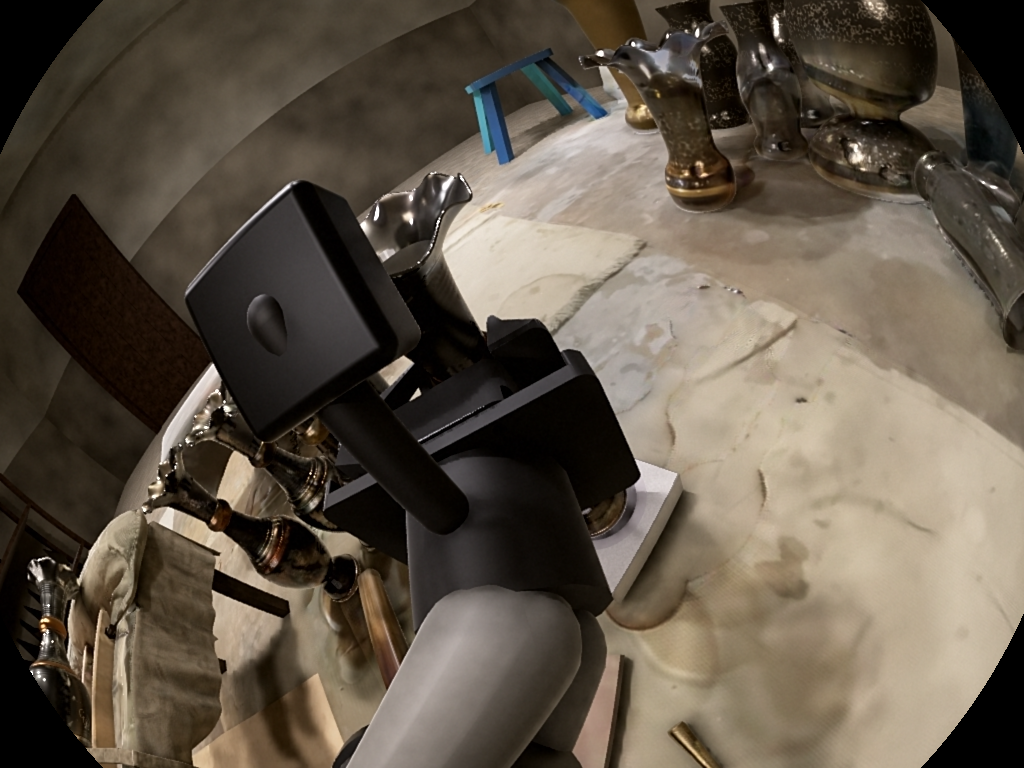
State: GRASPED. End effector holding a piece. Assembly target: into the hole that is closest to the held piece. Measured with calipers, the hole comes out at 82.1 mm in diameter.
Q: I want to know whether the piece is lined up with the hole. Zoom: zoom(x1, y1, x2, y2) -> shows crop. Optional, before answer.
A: zoom(350, 210, 770, 630)
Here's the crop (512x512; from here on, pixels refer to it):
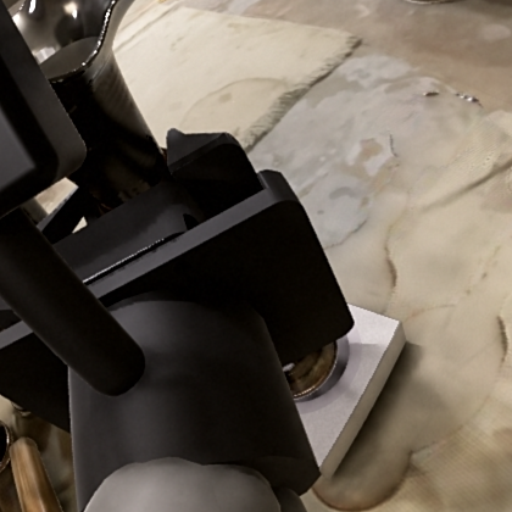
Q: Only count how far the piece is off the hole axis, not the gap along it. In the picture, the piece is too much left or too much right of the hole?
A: Too much left
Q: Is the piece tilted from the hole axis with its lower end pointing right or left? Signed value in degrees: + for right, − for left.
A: -1.0
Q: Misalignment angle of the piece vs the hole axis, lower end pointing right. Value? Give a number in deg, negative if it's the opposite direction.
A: -1.0
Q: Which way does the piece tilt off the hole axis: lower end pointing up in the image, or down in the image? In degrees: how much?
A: up, 4.8 deg
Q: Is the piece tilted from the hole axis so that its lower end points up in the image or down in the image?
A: up
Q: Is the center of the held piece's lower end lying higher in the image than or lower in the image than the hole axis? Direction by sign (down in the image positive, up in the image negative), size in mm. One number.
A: +2.6
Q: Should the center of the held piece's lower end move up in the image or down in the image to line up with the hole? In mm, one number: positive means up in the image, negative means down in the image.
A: +2.6
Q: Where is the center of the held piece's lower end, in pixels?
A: (289, 353)
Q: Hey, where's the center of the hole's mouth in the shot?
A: (300, 355)
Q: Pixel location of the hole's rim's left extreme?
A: (253, 366)
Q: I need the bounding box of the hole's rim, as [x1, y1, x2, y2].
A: [253, 310, 349, 402]
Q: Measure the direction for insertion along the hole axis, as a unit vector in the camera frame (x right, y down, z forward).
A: [0.46, 0.61, 0.64]
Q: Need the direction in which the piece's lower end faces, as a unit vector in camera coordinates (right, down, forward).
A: [0.44, 0.56, 0.70]
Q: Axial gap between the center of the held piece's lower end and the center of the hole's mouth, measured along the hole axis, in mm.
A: 13.7 mm
